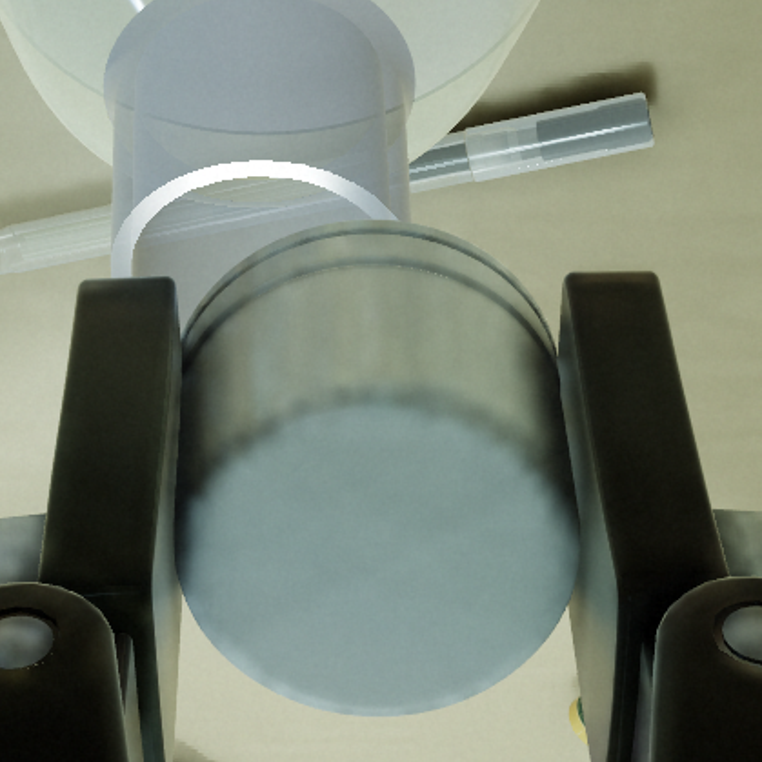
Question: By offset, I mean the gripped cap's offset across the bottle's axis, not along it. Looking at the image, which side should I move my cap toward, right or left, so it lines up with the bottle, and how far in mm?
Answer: Left, 7.9 mm
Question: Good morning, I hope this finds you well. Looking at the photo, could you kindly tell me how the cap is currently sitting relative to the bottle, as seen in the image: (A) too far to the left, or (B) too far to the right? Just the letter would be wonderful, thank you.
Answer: B
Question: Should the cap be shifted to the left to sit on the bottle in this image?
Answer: Yes
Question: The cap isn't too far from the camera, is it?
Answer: Yes, it is.
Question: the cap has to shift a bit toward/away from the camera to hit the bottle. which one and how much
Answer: toward, 6.3 mm
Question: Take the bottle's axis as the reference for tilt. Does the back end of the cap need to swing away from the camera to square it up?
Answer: Yes
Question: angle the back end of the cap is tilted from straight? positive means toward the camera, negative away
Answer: +18°
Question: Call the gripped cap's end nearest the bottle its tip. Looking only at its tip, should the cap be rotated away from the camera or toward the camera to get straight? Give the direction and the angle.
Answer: Toward the camera, 18°
